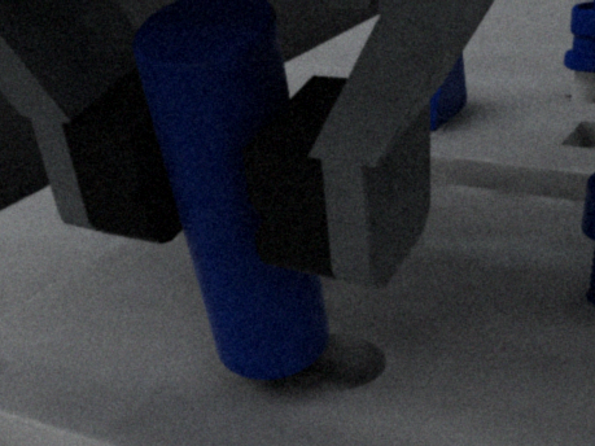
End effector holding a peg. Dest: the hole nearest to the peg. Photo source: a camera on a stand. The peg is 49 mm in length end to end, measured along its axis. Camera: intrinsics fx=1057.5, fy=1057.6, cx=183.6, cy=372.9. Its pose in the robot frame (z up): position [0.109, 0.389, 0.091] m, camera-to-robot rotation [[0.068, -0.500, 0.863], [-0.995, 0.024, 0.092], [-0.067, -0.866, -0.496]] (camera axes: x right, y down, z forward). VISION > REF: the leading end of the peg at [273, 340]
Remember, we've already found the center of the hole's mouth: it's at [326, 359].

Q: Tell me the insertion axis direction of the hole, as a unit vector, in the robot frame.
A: [0.00, 0.00, -1.00]
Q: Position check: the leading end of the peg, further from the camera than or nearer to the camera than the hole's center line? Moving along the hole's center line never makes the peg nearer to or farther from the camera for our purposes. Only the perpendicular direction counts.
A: Nearer
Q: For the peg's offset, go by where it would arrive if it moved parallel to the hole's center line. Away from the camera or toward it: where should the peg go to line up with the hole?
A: Away from it
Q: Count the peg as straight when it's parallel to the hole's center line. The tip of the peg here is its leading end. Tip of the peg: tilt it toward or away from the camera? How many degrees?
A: Toward, 16.5°
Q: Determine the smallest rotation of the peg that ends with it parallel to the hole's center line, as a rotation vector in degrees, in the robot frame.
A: [8, 16, 0]
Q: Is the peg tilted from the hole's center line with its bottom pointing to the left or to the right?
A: Right
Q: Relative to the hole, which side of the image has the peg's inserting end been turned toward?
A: Right
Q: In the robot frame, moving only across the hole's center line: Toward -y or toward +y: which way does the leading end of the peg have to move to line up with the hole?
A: -y
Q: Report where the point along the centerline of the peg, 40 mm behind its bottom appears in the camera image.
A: [218, 96]
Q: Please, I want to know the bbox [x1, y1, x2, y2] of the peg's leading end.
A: [217, 301, 329, 382]
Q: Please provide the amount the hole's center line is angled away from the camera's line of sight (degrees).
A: 60.7°
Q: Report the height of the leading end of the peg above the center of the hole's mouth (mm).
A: 6 mm
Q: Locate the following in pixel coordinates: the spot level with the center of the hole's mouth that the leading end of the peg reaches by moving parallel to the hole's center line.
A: [274, 375]
